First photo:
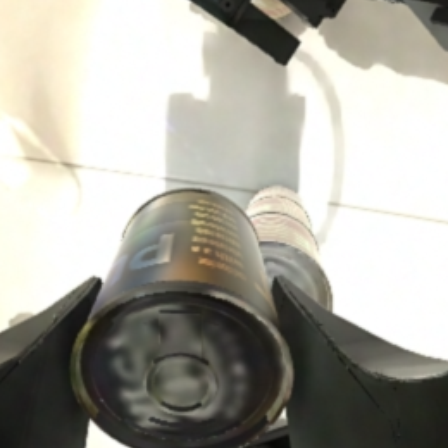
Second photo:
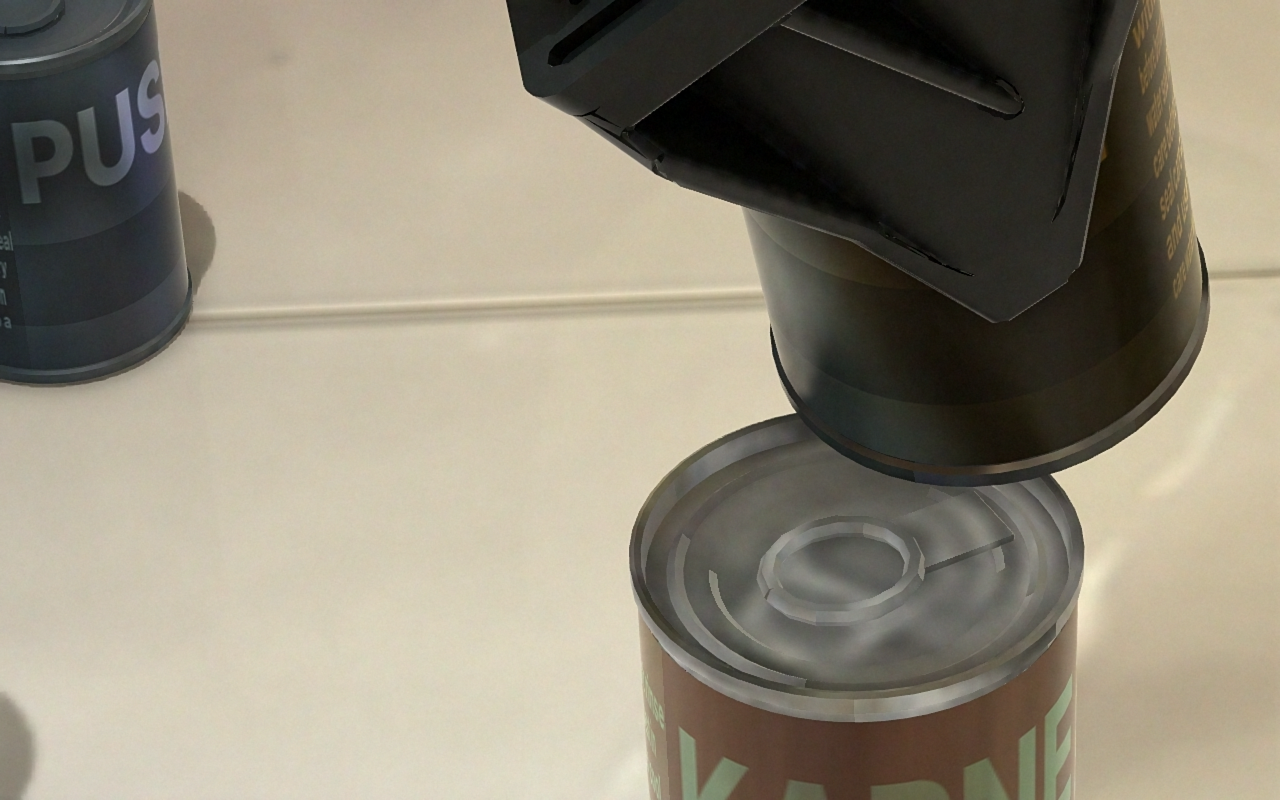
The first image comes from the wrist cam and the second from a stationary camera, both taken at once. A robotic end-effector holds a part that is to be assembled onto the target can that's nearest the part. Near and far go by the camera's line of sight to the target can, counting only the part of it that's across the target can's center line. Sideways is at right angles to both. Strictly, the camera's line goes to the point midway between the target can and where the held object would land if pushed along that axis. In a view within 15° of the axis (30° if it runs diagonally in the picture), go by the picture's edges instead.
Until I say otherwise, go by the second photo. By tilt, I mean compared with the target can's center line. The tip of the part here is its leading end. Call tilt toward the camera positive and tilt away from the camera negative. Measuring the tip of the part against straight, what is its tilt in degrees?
-11.2°
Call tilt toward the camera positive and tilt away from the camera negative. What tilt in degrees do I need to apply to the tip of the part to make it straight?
+11.2°
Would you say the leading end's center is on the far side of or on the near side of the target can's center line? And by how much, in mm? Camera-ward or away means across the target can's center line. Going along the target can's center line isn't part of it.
far side, 33 mm
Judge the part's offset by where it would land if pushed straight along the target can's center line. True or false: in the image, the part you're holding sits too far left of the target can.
False
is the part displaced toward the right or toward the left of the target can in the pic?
toward the right
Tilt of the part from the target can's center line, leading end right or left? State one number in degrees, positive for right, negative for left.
+8.1
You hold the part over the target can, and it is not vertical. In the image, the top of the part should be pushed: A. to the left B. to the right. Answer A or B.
B
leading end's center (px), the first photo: (190, 255)
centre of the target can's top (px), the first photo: (266, 306)
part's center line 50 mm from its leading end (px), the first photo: (185, 324)
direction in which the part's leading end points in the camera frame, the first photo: [-0.01, -0.31, 0.95]
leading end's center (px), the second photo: (990, 317)
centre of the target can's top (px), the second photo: (856, 545)
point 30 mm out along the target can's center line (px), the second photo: (852, 343)
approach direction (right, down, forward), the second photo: [0.04, 0.79, 0.62]
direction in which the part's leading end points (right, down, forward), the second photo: [0.19, 0.64, 0.74]
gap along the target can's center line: 8 mm
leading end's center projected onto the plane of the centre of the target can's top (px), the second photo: (990, 371)
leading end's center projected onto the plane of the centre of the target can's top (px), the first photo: (194, 250)
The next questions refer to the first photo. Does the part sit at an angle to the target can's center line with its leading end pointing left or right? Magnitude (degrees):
left, 12.3°
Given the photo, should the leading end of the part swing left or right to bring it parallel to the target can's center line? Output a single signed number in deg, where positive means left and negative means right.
-12.3
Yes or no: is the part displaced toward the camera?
Yes
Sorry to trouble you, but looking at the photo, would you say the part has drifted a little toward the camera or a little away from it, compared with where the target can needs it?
toward
